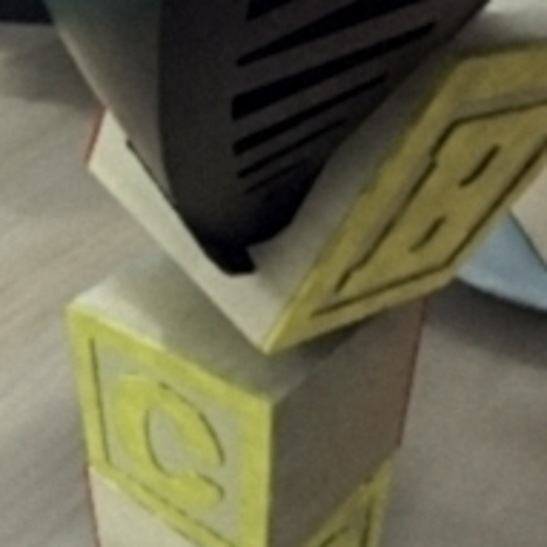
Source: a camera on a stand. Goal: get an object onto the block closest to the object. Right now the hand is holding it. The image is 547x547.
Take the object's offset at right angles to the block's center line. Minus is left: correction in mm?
-2.0 mm

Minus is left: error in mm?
2.0 mm

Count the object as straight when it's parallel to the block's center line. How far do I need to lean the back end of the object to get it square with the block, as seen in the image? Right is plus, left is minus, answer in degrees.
-23°

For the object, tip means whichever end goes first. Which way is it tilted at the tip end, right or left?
left

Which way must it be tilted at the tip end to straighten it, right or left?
right

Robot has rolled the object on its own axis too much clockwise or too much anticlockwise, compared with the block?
clockwise

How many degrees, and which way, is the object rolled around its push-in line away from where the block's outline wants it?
9° clockwise.

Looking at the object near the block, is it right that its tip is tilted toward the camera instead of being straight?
No
